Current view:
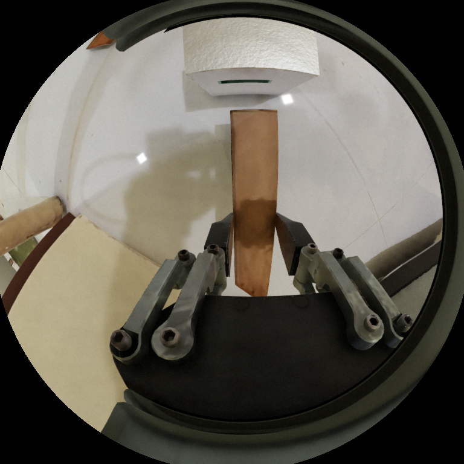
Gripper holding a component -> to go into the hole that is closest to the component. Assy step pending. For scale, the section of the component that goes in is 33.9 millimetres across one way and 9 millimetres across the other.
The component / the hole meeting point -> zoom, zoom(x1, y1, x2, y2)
zoom(120, 30, 370, 280)
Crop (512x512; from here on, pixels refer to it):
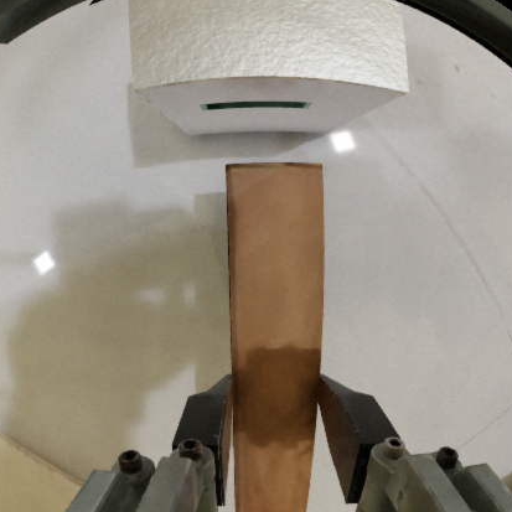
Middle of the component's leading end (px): (273, 164)
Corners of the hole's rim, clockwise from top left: (204, 104), (307, 102), (302, 108), (207, 109)
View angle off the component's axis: 72°
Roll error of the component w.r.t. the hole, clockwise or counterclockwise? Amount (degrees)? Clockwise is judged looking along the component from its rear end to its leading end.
Clockwise, 2°
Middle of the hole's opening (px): (255, 104)
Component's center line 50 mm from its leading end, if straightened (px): (276, 289)
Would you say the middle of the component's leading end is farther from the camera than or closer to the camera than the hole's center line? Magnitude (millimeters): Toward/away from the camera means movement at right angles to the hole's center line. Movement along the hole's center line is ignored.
0 mm
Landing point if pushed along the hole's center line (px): (270, 104)
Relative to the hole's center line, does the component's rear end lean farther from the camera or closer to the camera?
Closer
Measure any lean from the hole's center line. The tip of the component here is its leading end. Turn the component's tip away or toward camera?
toward
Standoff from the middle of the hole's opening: 24 mm
